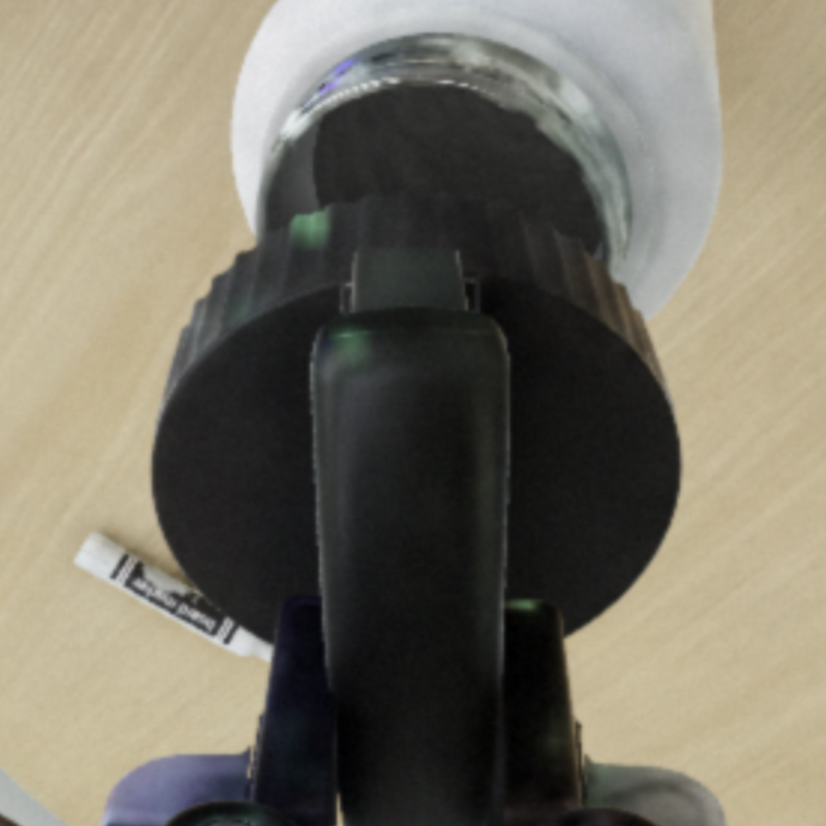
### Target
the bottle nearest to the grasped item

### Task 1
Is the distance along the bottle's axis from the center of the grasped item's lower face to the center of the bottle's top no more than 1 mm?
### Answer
No

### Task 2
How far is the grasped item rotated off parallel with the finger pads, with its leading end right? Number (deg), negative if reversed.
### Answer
-2
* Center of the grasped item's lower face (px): [413, 408]
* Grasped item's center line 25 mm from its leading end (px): [415, 521]
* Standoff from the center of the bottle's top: 24 mm
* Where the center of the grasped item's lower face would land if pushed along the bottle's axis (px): [447, 325]

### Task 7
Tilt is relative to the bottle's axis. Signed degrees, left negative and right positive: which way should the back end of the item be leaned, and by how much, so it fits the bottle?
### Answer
-13°

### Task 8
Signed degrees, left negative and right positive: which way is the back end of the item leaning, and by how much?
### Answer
+13°

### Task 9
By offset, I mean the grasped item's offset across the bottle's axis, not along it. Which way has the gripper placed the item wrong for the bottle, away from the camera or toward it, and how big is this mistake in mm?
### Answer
Away from the camera, 11 mm.
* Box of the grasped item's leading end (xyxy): [171, 188, 654, 584]
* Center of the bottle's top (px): [428, 250]
